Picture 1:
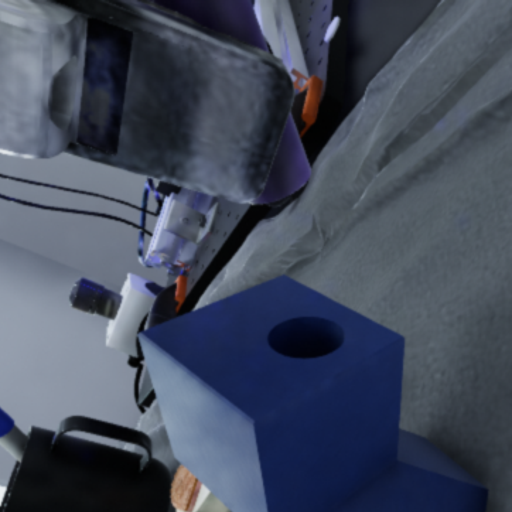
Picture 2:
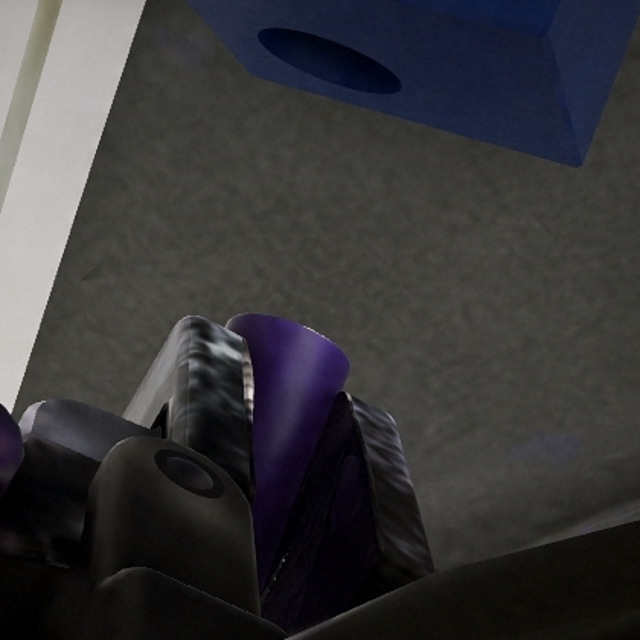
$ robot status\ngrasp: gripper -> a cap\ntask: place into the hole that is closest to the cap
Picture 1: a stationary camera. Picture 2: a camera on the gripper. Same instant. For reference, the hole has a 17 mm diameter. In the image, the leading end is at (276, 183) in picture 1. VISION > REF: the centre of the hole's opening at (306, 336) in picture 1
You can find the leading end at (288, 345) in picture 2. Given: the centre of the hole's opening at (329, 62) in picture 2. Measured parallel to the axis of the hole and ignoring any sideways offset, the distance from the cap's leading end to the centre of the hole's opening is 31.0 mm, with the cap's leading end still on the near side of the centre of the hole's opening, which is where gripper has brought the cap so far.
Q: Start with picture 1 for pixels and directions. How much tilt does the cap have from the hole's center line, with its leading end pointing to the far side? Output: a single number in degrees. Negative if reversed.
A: 7

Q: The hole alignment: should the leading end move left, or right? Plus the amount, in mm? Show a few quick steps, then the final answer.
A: Leading end at (276, 183), hole at (306, 336)
Gap along the axis ≈ 31.0 mm
Pushed straight in, it lands at (289, 323)
Its miss has a component of 16.3 px left
Scale that way ≈ 4.5 px/mm
Offset = 16.3 / 4.5 = 3.6 mm
=> right, 3.6 mm

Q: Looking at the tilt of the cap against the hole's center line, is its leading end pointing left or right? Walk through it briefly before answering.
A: Leading end at (276, 183)
20 mm back along its center line: (229, 70)
If it were straight, that would be at (264, 61)
The difference has a component of 35.5 px left
At about 6.11 px/mm, that's 35.5 / 6.11 = 5.8 mm
Its back end leans asin(5.8 / 20) = 17° that way, so its leading end points right
=> right

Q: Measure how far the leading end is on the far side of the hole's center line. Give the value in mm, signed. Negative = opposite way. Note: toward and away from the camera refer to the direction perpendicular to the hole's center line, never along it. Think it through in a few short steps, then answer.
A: Picture 1: leading end at (276, 183), hole at (306, 336)
Picture 2: leading end at (288, 345), hole at (329, 62)
Let g be the gap along the axis, d the offset away from picture 1's camera, and s the offset to the right in picture 1
s ≈ -3.6 mm
In picture 1 it looks 29.3 mm out along the axis: 0.84 g + 0.53 d + 0.01 s = 29.3
In picture 2 it looks 6.7 mm across the axis (right is positive): 0.96 d - 0.29 s = 6.7
Solving: g = 31.2 mm, d = 5.9 mm
=> 5.9
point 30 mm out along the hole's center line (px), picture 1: (296, 198)
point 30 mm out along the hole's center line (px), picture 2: (234, 316)
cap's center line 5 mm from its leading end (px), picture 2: (272, 385)
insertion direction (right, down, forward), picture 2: [0.35, -0.94, -0.02]
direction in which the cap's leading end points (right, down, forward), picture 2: [0.36, -0.89, 0.29]
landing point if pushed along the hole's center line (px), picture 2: (388, 80)

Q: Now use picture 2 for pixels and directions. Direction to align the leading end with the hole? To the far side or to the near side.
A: far side

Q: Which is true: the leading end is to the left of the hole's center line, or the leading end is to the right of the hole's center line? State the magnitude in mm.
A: right, 6.7 mm
